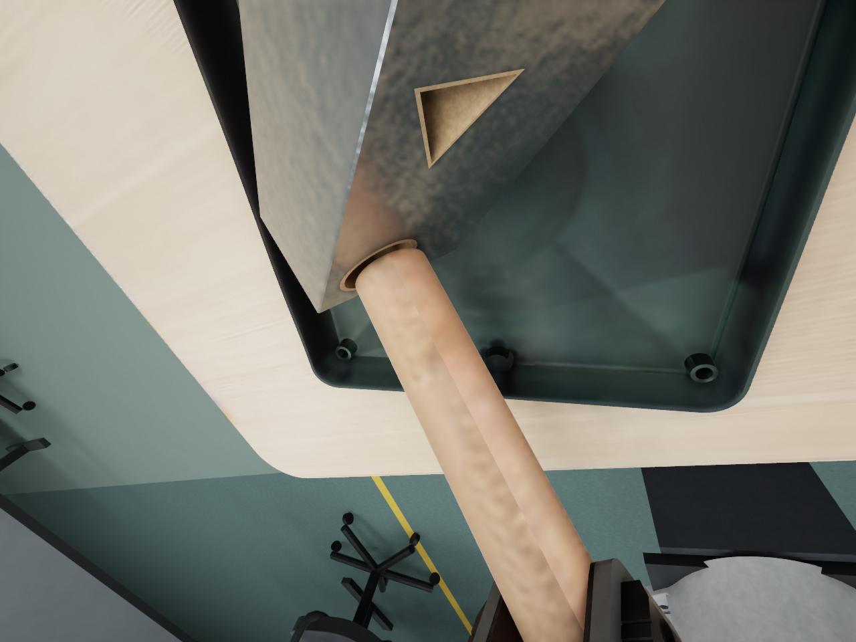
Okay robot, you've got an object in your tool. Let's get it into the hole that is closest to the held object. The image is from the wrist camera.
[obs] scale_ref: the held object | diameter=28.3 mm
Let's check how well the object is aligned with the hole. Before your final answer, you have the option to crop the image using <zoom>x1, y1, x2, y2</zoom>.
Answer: <zoom>290, 210, 640, 560</zoom>
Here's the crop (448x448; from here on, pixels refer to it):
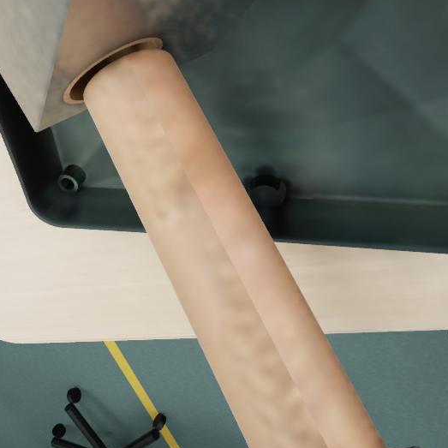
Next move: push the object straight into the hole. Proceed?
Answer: Not yet. Swing the object's tail end 5 deg right and 9 deg farther from the camera, pivoting on its leading end. Move the object 2.5 mm left. Then push it straight in.
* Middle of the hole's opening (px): (114, 72)
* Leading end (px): (127, 77)
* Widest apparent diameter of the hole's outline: 101 px
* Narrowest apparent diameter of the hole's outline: 30 px
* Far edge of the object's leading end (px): (136, 93)
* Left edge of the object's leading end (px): (84, 99)
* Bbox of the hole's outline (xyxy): [69, 41, 156, 100]
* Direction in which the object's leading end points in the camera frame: [-0.45, -0.86, 0.25]
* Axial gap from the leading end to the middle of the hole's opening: 3.3 mm
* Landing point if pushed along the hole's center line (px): (121, 67)
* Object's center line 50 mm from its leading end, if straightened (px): (220, 225)
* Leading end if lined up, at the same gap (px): (120, 81)
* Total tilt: 10 deg
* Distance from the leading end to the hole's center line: 2.5 mm
